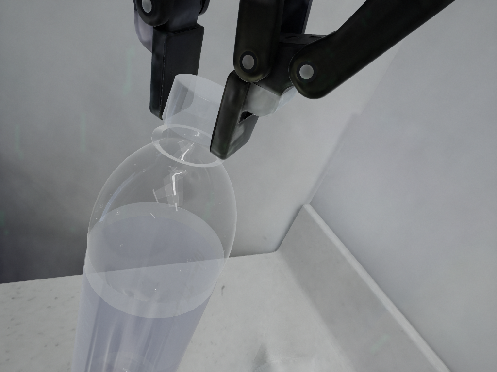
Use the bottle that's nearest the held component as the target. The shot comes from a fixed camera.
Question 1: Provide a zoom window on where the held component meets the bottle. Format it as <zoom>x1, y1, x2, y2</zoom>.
<zoom>140, 60, 270, 190</zoom>
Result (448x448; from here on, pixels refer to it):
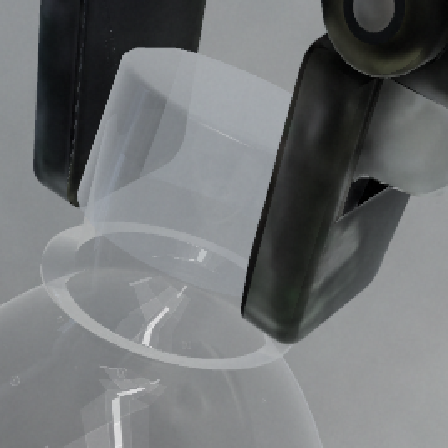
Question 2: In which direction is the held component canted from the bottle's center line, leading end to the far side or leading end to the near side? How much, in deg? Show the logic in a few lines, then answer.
If it were straight, the held component would be seen about 66° from end-on
It's seen about 69° from end-on
Its tail end leans 69 - 66 = 3° to the far side, so its leading end points to the near side
So: 3° to the near side
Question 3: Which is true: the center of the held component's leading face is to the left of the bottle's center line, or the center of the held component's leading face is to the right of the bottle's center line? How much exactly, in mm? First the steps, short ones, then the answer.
Leading end at [194, 234], bottle at [176, 282]
Gap along the axis ≈ 6.9 mm
Pushed straight on, it lands at [180, 281]
Its miss has a component of 3.6 px right
Scale that way ≈ 8.01 px/mm
Offset = 3.6 / 8.01 = 0.4 mm
So: 0.4 mm right
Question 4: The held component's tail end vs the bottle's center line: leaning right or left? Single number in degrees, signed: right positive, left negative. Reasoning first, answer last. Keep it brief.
Leading end at [194, 234]
10 mm back along its center line: [223, 161]
If it were straight, that would be at [216, 160]
The difference has a component of 7.0 px right
At about 8.49 px/mm, that's 7.0 / 8.49 = 0.8 mm
Its tail end leans asin(0.8 / 10) = 5° that way, so its leading end points left
So: 5
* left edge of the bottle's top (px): [45, 242]
